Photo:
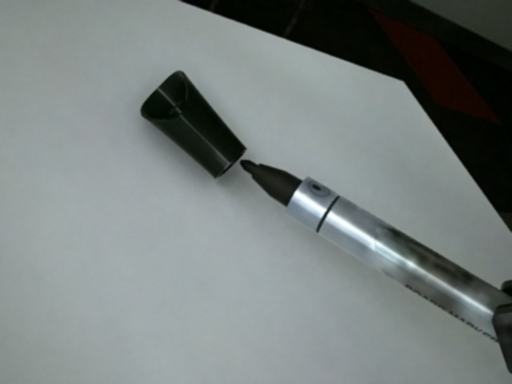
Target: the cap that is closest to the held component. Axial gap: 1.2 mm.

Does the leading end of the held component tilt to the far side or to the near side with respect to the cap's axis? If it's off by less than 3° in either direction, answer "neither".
far side
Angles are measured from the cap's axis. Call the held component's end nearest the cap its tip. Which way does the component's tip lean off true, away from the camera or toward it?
Away
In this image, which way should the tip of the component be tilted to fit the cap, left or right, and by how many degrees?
Right, 14 degrees
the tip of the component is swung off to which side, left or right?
left
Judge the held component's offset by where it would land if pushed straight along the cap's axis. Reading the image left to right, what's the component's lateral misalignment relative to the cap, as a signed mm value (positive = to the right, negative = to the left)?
+3.0 mm
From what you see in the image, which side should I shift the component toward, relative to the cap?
The left
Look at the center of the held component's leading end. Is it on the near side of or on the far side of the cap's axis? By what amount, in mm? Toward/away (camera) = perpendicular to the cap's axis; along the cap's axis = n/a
Can't tell exactly from this view: somewhere between 14.0 mm to the near side and 6.0 mm to the far side. I'd look again from closer, or from another side.
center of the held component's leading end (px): x=240, y=161
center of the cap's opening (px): x=231, y=164
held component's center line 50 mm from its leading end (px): x=362, y=234
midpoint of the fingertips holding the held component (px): x=505, y=328
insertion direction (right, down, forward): [-0.69, -0.72, 0.02]
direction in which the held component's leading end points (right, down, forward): [-0.84, -0.51, 0.20]
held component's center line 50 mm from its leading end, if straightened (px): x=339, y=263
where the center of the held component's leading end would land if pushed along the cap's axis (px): x=237, y=158
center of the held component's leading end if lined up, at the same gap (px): x=233, y=166
